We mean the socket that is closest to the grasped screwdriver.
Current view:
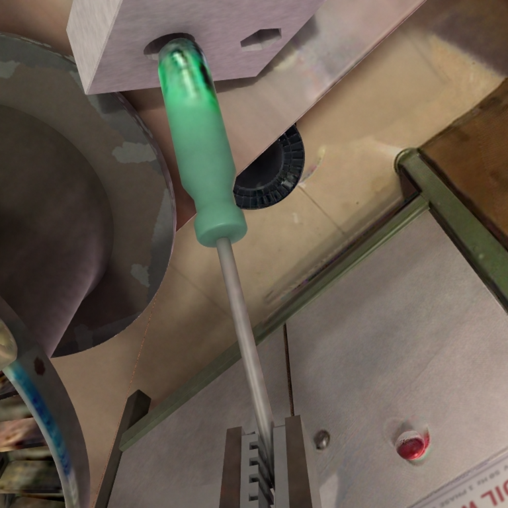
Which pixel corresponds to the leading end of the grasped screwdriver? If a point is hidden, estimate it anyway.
[179, 50]
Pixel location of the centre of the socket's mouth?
[169, 46]
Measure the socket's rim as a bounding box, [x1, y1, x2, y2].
[143, 32, 195, 60]
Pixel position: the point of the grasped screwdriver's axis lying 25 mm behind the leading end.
[194, 114]
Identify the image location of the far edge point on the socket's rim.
[173, 57]
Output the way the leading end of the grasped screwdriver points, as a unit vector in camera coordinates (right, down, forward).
[-0.23, -0.90, 0.38]
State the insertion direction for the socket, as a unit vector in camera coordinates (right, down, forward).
[-0.30, -0.95, 0.05]
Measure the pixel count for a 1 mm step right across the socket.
3.2
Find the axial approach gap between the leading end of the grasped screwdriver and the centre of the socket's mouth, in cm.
0.3
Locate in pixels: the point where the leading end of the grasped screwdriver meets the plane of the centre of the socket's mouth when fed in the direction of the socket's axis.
[176, 40]
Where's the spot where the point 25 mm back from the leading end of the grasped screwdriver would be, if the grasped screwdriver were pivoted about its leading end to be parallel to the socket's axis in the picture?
[202, 126]
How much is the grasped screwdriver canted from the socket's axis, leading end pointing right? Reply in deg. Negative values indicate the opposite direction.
3
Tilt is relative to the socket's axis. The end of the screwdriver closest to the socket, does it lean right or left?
It leans right.
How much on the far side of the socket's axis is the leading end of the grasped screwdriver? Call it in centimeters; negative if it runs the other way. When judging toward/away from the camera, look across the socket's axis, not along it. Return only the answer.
-0.3
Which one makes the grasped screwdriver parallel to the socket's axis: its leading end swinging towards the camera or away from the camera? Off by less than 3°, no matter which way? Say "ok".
Towards
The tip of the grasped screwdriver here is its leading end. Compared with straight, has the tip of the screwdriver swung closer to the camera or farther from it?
farther
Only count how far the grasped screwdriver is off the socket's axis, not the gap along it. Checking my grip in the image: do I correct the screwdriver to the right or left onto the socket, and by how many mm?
Left, 3 mm
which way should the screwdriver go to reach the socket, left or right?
left
